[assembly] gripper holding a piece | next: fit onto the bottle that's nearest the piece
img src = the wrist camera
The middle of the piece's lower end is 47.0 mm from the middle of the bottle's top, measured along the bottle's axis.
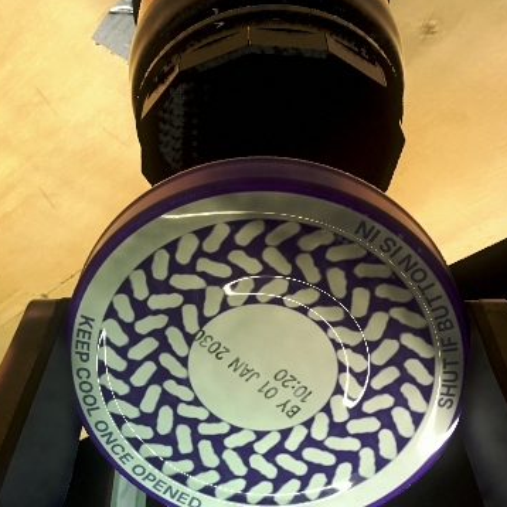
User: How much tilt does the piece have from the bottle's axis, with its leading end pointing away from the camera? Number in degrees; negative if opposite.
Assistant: 26
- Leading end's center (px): (262, 340)
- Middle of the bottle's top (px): (268, 157)
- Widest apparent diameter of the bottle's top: 265 px
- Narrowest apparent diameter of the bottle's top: 196 px
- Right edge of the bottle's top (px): (404, 151)
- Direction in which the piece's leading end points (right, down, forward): [0.08, -0.30, 0.95]
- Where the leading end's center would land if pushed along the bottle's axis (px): (256, 158)
